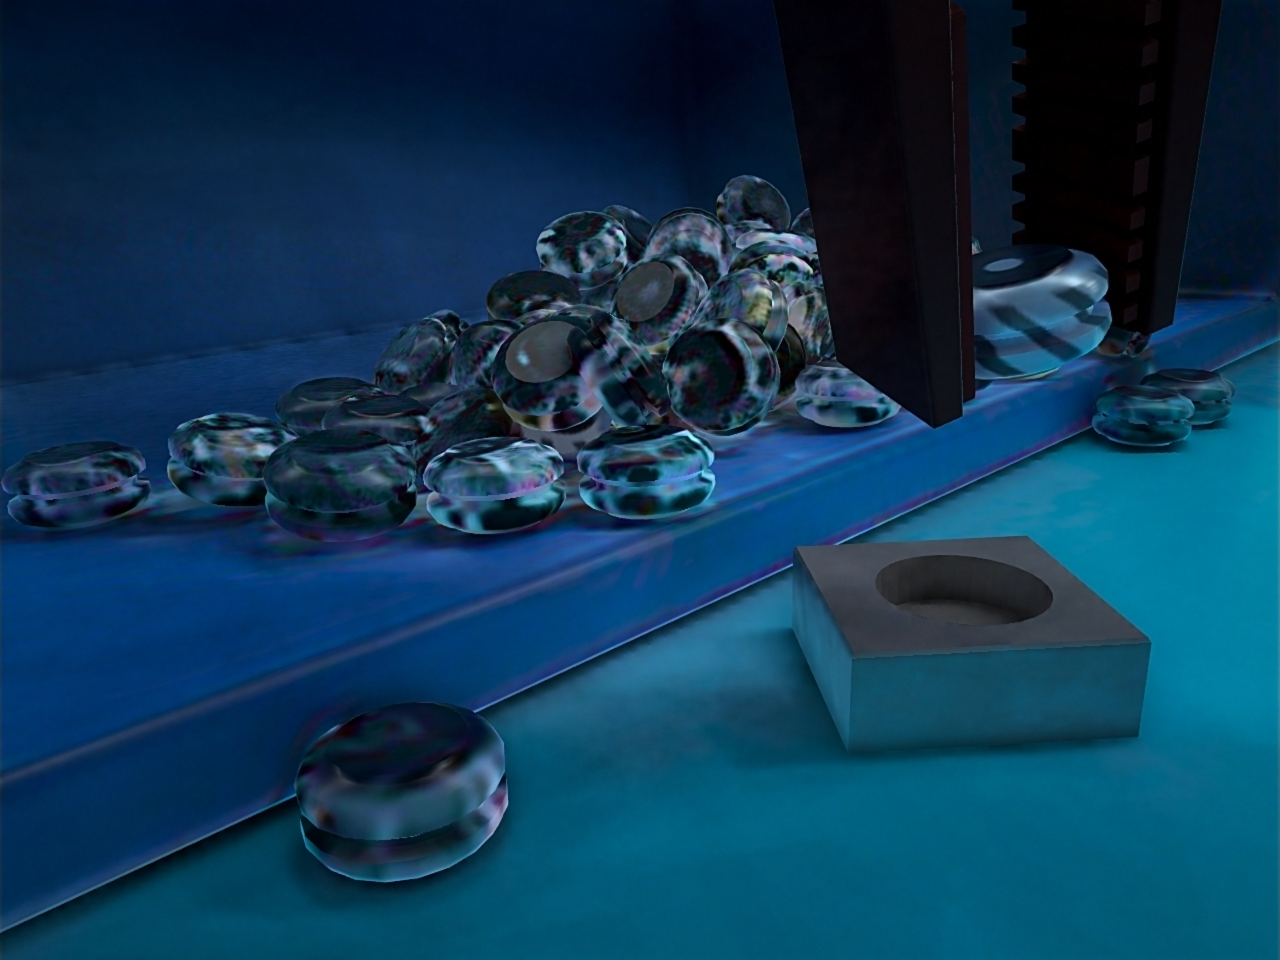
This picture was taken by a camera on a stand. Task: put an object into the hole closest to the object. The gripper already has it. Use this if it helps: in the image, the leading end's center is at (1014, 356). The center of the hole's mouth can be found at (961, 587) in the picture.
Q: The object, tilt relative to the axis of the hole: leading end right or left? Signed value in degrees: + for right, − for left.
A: +11
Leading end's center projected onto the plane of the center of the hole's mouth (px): (994, 591)
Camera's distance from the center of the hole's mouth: 14.4 cm
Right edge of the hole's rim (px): (1053, 596)

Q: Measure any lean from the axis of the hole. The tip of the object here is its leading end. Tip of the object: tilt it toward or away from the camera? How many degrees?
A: Toward, 11°

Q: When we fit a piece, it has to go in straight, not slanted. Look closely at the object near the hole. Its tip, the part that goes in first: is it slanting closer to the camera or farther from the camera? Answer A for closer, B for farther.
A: B

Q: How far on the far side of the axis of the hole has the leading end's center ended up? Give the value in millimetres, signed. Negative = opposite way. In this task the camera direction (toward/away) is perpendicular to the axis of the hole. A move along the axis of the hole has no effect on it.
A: -0.2
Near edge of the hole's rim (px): (957, 623)
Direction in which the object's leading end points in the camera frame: [0.27, 0.87, 0.40]
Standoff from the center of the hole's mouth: 32.3 mm
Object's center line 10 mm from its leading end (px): (1005, 280)
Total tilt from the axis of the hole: 15°
